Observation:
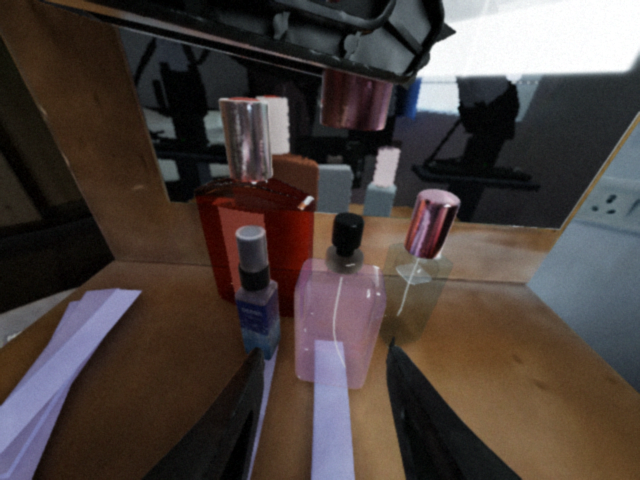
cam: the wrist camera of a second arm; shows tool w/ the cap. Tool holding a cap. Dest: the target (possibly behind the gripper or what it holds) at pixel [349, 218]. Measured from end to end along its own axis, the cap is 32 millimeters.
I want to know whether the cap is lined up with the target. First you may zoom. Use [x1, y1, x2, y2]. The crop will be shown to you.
[240, 30, 450, 240]
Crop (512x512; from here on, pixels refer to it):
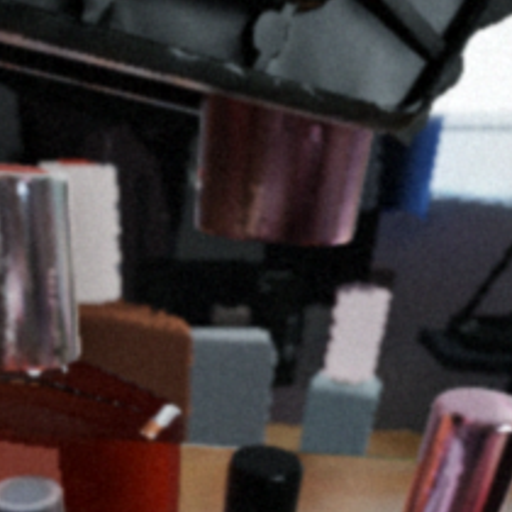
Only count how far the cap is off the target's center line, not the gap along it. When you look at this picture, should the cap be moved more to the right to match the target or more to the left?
right
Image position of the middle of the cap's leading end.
(273, 231)
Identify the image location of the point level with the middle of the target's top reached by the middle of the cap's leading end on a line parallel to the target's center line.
(246, 459)
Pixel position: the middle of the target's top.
(265, 459)
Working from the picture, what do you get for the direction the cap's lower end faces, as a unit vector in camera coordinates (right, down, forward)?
[-0.06, 0.83, 0.55]
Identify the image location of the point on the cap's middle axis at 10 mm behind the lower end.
(284, 133)
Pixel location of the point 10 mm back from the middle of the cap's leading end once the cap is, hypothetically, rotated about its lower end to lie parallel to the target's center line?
(284, 133)
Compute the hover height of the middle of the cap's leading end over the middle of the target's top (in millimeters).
30.9 mm
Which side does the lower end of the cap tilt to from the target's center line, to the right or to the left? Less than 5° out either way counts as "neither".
neither
